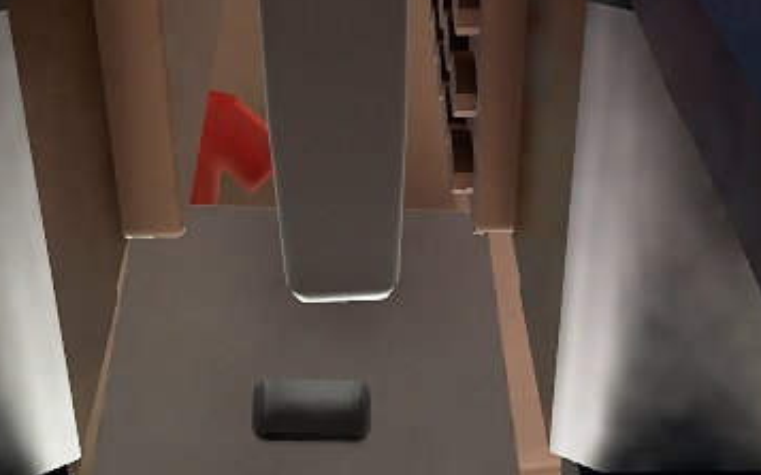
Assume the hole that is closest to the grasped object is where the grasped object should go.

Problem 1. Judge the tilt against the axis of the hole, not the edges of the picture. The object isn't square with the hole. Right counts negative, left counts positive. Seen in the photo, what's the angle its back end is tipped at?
3°
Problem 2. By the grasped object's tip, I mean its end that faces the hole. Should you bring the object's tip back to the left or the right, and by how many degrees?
The left, 3°
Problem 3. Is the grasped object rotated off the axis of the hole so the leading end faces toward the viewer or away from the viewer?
Away
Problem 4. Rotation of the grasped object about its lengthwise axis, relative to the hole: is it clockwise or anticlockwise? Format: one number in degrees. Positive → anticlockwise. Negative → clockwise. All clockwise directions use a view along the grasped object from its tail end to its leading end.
+1
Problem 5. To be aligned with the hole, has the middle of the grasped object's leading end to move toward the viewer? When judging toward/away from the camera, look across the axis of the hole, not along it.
Yes
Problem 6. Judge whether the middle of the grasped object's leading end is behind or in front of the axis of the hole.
Behind
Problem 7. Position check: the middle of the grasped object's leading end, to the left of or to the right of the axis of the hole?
Right
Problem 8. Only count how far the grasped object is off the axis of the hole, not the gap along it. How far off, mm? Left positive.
-3.4 mm
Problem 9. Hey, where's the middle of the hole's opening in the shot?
(311, 409)
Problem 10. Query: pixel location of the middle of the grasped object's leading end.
(342, 279)
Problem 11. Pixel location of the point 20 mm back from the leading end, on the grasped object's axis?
(339, 195)
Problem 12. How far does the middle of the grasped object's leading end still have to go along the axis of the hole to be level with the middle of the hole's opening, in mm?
24.7 mm
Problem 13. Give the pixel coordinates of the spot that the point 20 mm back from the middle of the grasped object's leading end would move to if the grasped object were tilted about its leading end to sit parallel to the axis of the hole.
(348, 180)
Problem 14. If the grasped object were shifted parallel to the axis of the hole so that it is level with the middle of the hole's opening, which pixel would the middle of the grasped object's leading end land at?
(336, 383)
